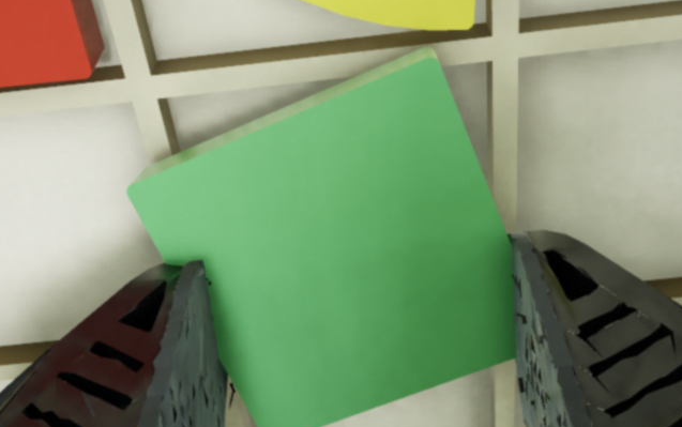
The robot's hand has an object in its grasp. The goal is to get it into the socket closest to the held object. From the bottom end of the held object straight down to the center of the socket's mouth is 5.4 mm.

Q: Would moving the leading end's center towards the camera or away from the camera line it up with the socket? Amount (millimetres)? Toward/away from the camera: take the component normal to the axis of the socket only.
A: 0.6 mm away
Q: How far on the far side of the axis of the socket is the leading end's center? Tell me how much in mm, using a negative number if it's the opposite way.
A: -0.6
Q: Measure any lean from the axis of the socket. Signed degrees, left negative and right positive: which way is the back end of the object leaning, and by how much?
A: -3°
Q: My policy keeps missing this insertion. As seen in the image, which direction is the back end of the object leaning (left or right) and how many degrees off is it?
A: Left, 3 degrees
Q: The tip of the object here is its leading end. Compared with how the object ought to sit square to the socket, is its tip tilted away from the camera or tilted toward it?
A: Away from the camera
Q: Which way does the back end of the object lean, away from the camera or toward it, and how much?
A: Toward the camera, 13 degrees.
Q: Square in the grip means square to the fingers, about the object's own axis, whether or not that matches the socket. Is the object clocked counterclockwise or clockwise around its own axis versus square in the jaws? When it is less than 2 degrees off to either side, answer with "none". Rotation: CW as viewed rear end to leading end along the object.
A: counterclockwise
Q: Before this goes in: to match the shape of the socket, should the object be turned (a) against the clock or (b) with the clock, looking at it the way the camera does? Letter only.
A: b
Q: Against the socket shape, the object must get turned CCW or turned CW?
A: CW
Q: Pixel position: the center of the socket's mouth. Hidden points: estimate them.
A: (341, 217)
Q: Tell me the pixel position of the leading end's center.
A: (345, 246)
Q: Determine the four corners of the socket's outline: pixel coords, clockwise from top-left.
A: (154, 96), (493, 59), (495, 317), (220, 344)
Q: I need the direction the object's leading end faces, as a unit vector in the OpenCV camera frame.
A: [0.02, -0.37, 0.93]
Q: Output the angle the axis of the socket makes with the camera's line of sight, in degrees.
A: 34
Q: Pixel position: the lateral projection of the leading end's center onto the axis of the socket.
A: (342, 252)
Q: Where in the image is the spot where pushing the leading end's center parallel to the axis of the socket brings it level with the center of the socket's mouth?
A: (344, 212)
